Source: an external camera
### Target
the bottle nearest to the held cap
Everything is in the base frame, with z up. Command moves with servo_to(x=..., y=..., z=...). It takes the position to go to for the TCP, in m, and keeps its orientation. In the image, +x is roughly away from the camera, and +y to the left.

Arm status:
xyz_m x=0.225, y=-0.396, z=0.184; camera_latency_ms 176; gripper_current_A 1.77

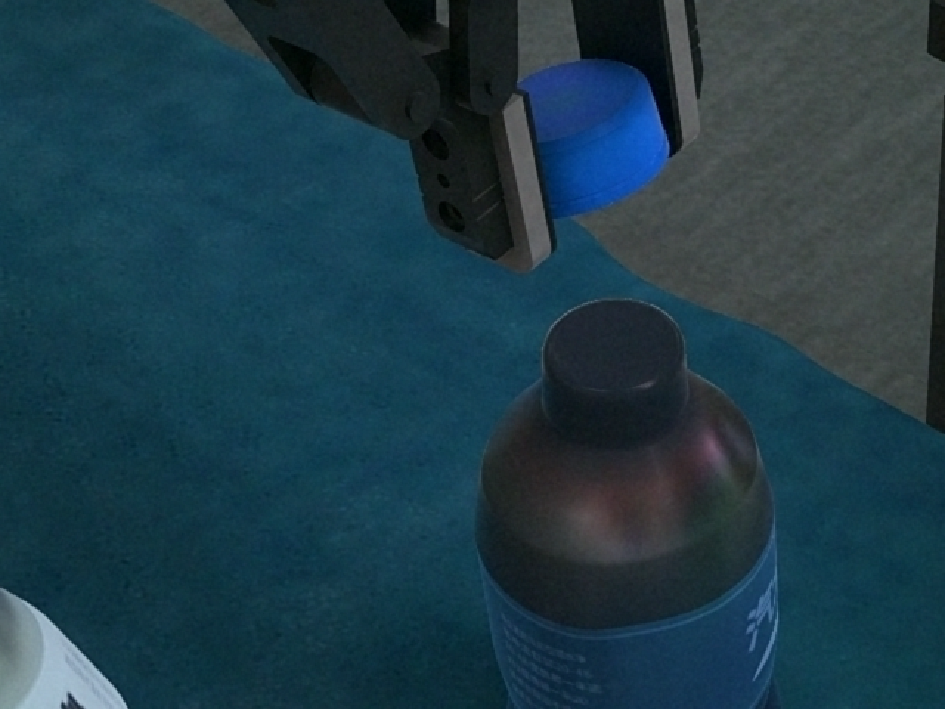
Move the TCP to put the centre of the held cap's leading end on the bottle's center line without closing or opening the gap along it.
servo_to(x=0.218, y=-0.400, z=0.184)
